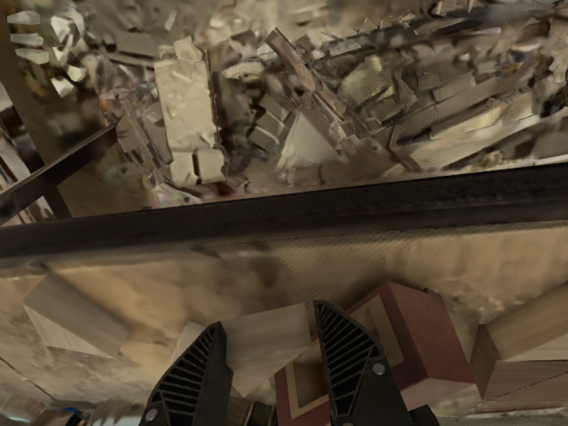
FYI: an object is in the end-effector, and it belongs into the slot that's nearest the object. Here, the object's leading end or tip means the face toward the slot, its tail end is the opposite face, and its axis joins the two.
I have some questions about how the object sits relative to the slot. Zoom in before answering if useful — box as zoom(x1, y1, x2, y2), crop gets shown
zoom(190, 176, 440, 426)
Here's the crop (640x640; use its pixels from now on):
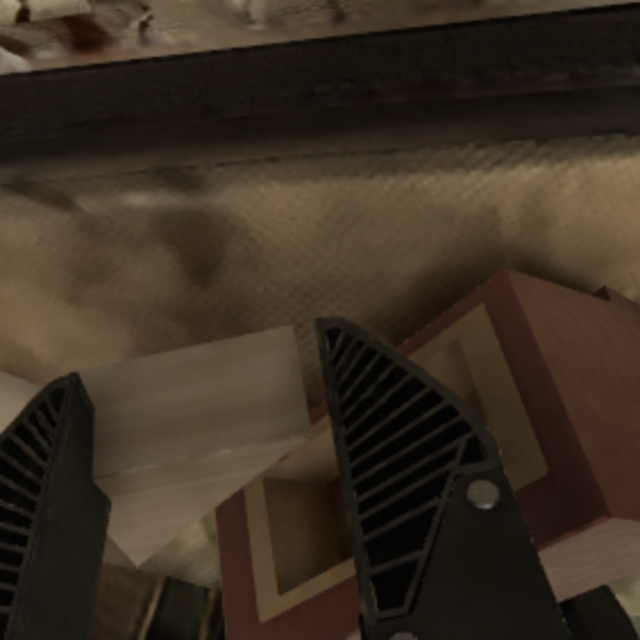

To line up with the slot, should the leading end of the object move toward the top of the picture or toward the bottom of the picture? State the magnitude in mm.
0.4 mm down

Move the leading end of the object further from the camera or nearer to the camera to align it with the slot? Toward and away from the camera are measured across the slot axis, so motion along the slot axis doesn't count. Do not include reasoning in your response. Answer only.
Nearer

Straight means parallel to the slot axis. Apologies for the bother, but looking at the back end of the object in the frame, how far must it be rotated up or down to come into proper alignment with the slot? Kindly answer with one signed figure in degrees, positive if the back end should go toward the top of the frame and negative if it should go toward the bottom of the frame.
-2°

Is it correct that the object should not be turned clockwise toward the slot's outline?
No

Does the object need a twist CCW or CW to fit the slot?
It needs a 2° twist CW.

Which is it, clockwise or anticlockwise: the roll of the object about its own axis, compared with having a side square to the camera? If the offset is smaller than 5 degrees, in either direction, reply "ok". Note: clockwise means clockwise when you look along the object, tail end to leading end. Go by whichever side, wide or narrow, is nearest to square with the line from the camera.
Anticlockwise

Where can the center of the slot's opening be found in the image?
x=363, y=475

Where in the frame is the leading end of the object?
x=210, y=452

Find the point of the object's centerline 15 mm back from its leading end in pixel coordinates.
x=152, y=441

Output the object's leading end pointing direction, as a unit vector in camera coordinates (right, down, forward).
[0.83, 0.35, 0.43]

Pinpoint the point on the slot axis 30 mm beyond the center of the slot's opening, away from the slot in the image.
x=250, y=460

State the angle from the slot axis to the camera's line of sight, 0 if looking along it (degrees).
49

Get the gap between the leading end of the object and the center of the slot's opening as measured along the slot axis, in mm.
27.1

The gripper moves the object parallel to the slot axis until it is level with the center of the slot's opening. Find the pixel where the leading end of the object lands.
x=306, y=465
